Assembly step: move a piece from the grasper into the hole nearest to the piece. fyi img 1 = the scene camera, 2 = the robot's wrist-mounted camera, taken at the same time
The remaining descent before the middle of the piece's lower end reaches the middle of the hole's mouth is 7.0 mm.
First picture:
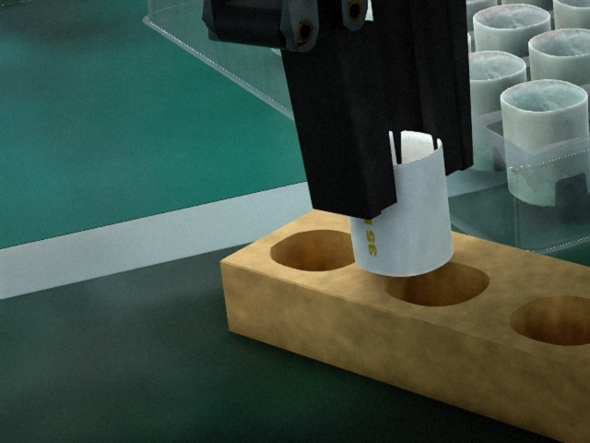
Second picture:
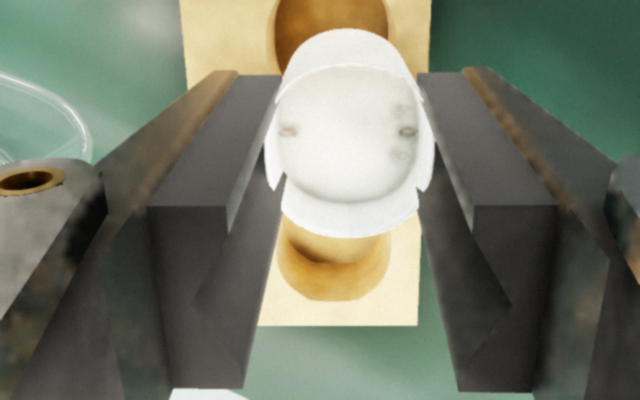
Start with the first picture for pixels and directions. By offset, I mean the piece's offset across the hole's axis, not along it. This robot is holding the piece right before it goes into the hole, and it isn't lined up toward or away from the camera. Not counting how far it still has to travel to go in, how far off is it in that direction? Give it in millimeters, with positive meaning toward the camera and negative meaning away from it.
-3.6 mm
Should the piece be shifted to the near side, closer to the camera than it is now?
Yes
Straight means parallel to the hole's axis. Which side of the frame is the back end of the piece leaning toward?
Left
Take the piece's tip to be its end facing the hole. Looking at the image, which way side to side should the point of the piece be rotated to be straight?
Left
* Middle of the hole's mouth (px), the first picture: (435, 283)
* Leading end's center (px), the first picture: (403, 258)
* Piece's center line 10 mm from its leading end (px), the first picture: (399, 228)
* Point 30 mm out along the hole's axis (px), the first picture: (427, 190)
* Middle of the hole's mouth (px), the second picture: (330, 52)
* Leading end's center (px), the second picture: (345, 100)
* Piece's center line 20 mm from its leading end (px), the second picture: (347, 129)
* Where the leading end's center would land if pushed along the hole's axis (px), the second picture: (345, 93)
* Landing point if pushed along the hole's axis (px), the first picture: (405, 280)
